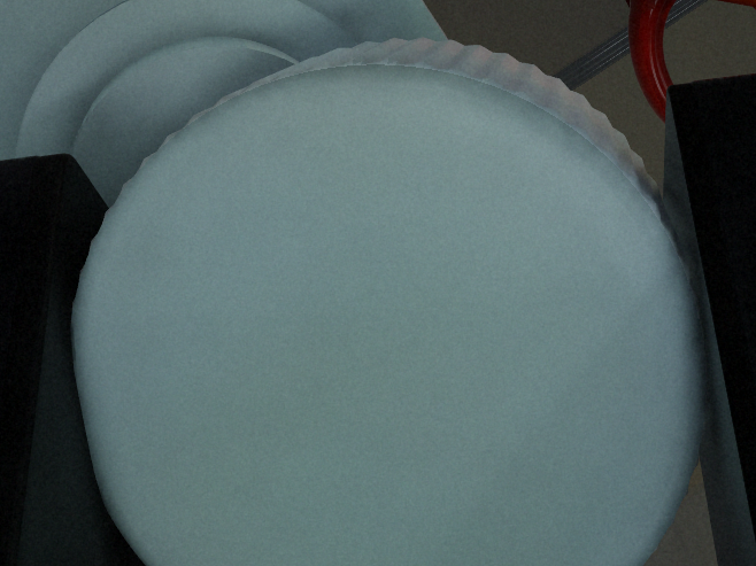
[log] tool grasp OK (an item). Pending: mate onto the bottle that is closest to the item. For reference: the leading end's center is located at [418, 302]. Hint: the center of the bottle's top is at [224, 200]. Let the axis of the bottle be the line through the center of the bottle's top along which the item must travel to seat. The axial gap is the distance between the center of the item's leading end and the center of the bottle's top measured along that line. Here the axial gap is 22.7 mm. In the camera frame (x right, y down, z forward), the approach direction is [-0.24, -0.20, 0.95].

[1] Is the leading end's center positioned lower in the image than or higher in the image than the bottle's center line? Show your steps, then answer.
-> Leading end at [418, 302], bottle at [224, 200]
Gap along the axis ≈ 22.7 mm
Pushed straight on, it lands at [370, 234]
Its miss has a component of 41.4 px toward the bottom of the picture
Scale that way ≈ 10.53 px/mm
Offset = 41.4 / 10.53 = 3.9 mm
=> Lower
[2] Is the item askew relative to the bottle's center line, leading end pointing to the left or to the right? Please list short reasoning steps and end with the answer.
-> Leading end at [418, 302]
20 mm back along its center line: [380, 388]
If it were straight, that would be at [481, 394]
The difference has a component of 97.8 px to the left
At about 16.02 px/mm, that's 97.8 / 16.02 = 6.1 mm
Its back end leans asin(6.1 / 20) = 18° that way, so its leading end points to the right
=> Right
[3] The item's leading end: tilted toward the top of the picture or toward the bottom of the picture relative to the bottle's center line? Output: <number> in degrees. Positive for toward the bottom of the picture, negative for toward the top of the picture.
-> 2
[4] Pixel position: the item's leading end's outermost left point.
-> [158, 299]
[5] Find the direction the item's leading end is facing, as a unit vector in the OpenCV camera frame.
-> [0.07, -0.17, 0.98]
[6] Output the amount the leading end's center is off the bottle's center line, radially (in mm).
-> 13.9 mm
